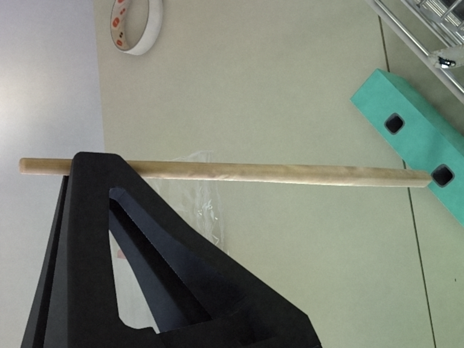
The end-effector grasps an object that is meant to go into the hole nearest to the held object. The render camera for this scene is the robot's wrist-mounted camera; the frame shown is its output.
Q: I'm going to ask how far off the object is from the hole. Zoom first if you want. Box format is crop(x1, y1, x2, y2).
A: crop(364, 140, 464, 240)
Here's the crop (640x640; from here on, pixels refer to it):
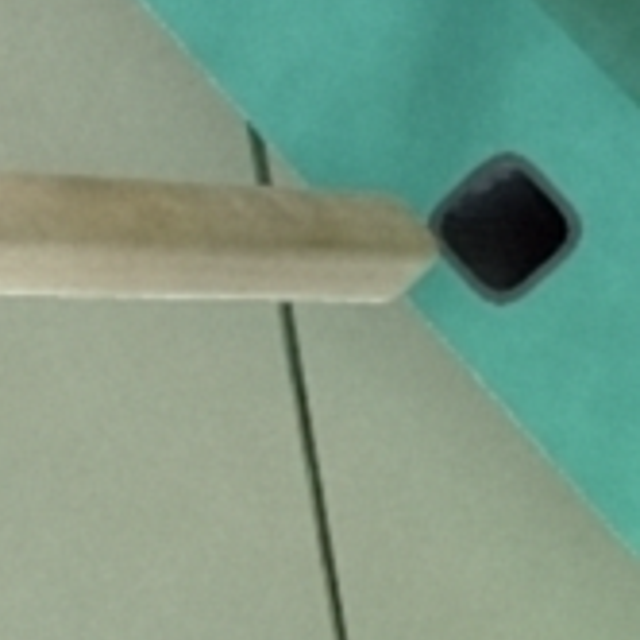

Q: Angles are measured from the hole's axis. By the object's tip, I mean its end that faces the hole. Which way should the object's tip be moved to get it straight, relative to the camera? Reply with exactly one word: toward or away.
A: away

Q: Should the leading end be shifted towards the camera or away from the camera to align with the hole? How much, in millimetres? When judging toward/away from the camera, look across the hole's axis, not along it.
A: 8.4 mm towards

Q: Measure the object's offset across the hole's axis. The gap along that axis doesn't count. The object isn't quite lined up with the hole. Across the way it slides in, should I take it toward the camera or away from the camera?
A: toward
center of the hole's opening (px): (503, 228)
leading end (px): (389, 247)
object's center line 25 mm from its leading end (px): (261, 243)
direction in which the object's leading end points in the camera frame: [0.73, 0.02, 0.68]
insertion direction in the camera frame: [0.70, 0.02, 0.71]
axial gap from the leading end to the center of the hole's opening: 5.8 mm
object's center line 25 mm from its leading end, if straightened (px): (272, 242)
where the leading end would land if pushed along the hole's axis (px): (413, 248)
